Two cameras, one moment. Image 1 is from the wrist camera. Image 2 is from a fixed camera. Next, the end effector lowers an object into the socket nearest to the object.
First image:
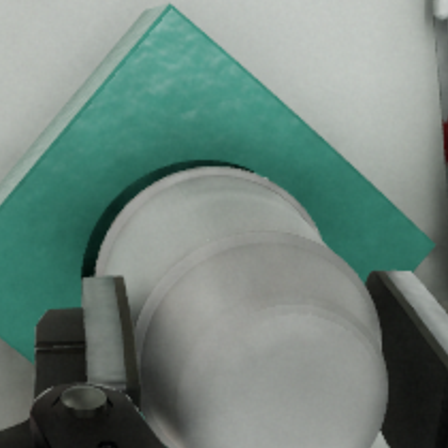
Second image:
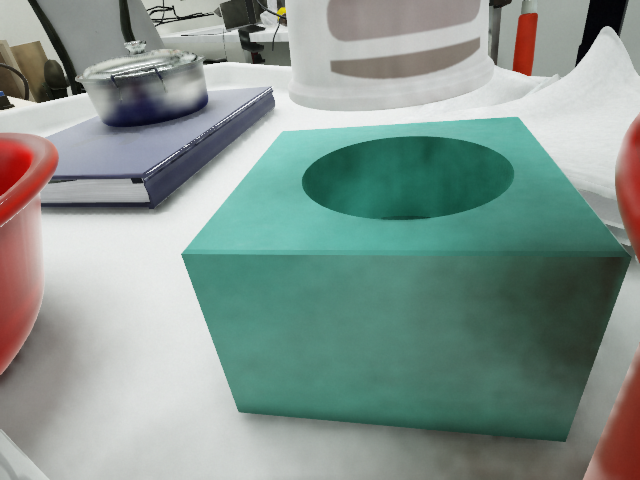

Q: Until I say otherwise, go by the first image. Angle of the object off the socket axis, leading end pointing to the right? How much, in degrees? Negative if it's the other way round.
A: 1
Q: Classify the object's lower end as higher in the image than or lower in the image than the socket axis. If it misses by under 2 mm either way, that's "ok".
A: higher
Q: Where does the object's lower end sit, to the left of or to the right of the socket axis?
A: left
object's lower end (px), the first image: (212, 283)
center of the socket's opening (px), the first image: (201, 280)
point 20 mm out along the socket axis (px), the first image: (216, 303)
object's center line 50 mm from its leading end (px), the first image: (259, 360)
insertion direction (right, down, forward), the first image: [0.03, -0.20, 0.98]
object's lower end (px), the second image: (386, 83)
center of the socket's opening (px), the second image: (402, 169)
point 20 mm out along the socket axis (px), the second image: (401, 86)
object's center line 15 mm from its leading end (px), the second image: (383, 9)
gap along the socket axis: 20.6 mm
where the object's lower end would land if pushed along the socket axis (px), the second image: (388, 166)
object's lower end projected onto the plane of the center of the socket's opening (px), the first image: (196, 262)
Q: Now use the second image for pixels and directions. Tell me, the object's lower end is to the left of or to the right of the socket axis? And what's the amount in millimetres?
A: left, 3.4 mm
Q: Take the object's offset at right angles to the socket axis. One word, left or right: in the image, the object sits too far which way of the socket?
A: left
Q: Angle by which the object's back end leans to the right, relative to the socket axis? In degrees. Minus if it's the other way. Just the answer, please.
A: -1
